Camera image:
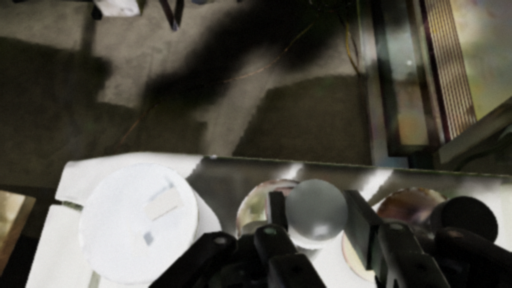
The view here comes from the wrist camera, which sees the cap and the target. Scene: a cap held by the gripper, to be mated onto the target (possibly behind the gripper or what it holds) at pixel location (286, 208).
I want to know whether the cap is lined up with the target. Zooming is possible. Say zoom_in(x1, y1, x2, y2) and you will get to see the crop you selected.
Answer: zoom_in(240, 128, 400, 288)
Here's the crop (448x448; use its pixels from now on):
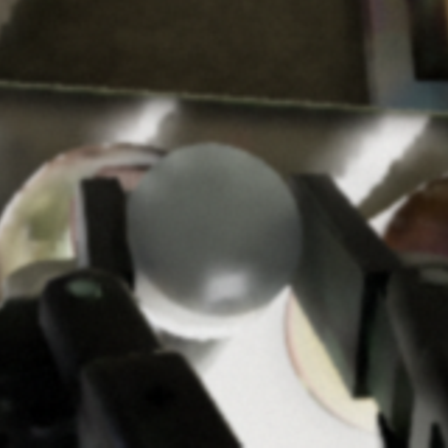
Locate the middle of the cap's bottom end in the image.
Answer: (198, 253)
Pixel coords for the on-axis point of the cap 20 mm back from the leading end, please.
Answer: (218, 226)
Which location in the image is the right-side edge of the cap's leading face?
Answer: (280, 254)
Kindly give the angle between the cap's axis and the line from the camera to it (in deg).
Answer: 16.4 degrees
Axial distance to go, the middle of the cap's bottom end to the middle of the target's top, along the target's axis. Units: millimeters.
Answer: Unclear from nearly end-on: probably 0 to 11 mm. A look from the side would help.
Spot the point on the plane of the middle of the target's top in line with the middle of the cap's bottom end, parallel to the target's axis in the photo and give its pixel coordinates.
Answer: (193, 259)
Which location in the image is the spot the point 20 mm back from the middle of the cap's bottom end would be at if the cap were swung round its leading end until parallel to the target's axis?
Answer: (212, 235)
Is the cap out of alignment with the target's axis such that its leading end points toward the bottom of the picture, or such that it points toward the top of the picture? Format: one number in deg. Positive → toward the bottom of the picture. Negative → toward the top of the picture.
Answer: 4.2
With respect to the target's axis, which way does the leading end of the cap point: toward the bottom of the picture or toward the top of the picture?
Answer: down
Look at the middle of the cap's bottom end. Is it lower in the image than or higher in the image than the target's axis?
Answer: lower
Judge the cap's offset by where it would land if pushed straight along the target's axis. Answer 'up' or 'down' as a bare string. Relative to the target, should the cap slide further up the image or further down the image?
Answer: up
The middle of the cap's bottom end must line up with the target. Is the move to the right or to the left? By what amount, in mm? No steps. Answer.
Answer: left, 11.9 mm
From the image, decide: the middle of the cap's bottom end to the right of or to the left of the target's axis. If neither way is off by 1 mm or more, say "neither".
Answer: right
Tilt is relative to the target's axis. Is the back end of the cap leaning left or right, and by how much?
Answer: Right, 2.8°
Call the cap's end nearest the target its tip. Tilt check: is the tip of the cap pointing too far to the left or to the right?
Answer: left
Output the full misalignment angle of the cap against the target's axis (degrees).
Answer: 5.1 degrees
